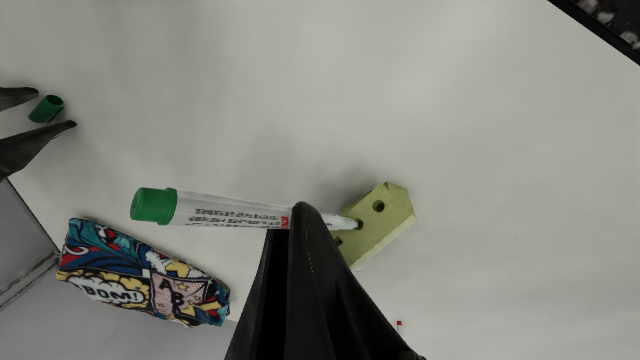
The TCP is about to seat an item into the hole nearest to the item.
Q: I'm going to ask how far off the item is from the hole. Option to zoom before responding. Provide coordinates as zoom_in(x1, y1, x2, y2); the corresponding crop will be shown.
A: zoom_in(300, 170, 400, 270)
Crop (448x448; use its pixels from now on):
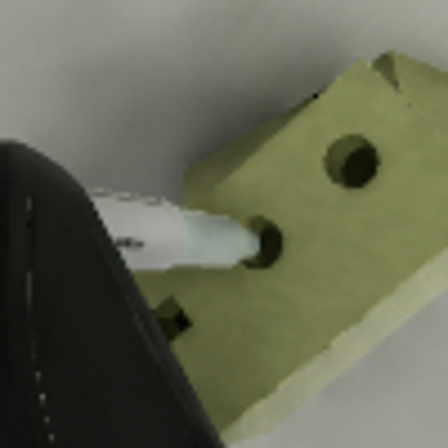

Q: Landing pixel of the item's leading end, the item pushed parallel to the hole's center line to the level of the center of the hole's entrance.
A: (260, 245)

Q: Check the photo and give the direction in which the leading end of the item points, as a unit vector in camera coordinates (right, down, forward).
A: [0.59, 0.22, 0.78]

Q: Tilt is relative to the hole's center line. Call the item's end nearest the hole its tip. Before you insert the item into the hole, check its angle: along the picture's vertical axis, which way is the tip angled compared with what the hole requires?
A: Up

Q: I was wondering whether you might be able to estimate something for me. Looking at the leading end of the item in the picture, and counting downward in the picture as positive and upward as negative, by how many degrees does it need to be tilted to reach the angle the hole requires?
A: +4°

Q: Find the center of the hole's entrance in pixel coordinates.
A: (257, 243)

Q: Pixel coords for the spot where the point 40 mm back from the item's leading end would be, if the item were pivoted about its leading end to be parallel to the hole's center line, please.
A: (163, 220)

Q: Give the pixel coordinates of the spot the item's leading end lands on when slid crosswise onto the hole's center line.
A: (256, 242)

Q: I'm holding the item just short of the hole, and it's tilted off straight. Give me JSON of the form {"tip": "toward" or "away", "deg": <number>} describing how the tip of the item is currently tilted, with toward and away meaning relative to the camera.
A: {"tip": "toward", "deg": 6}

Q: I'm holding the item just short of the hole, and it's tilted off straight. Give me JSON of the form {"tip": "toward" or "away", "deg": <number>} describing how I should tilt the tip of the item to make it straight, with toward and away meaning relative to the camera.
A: {"tip": "away", "deg": 6}

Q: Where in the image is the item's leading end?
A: (258, 244)

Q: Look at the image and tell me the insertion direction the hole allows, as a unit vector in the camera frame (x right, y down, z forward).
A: [0.48, 0.27, 0.83]

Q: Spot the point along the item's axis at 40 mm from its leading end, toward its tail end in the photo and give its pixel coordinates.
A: (133, 232)
